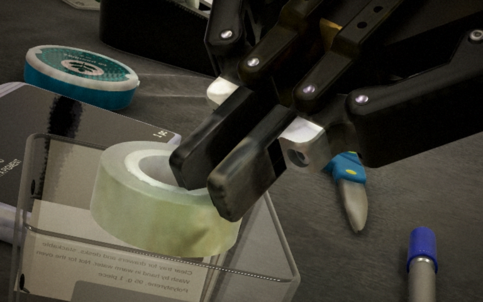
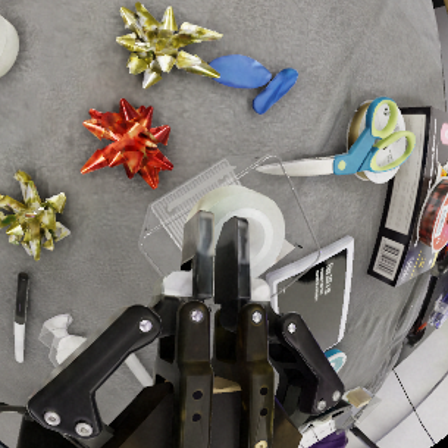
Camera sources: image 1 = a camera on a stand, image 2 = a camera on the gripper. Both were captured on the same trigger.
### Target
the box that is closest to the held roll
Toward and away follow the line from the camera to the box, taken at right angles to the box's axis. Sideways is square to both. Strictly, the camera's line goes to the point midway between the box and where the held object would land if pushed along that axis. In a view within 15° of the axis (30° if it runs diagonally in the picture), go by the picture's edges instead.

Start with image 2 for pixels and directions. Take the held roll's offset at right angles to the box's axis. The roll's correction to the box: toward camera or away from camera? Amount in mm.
Away from camera, 25.2 mm.

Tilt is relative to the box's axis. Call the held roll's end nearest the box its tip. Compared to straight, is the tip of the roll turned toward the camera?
No

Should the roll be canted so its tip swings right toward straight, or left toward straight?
Right
